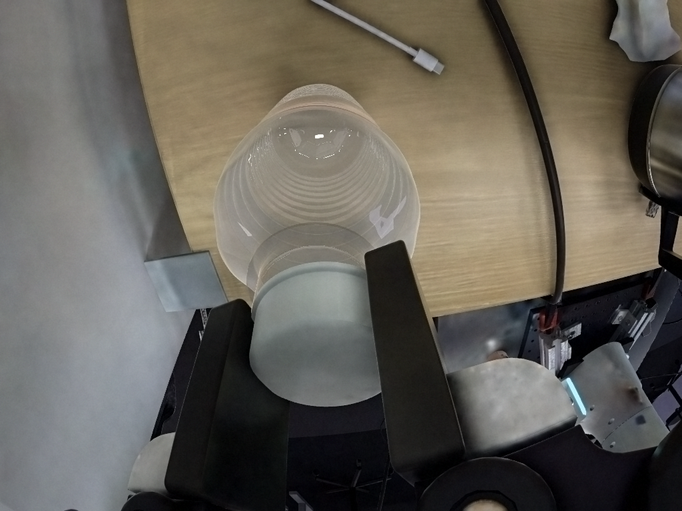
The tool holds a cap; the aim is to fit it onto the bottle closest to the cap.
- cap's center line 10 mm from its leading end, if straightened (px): (327, 359)
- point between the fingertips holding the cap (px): (324, 313)
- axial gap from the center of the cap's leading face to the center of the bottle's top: 6.9 mm
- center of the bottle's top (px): (316, 297)
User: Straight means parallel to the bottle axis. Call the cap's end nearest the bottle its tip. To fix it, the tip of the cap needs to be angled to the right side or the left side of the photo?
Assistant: It needs to be angled to the left side.
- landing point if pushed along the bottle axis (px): (325, 297)
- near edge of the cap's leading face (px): (325, 260)
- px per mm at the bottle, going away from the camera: 3.7
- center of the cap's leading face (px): (326, 320)
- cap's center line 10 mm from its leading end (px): (326, 361)
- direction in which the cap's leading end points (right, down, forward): [-0.03, -0.58, 0.81]
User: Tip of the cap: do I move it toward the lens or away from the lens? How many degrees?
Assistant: Away from the lens, 3°
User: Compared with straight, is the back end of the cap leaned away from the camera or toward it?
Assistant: Away from the camera
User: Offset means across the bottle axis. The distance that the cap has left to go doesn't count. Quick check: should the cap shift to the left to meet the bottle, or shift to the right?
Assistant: It should shift to the left.
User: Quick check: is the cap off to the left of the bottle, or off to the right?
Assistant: It's off to the right.
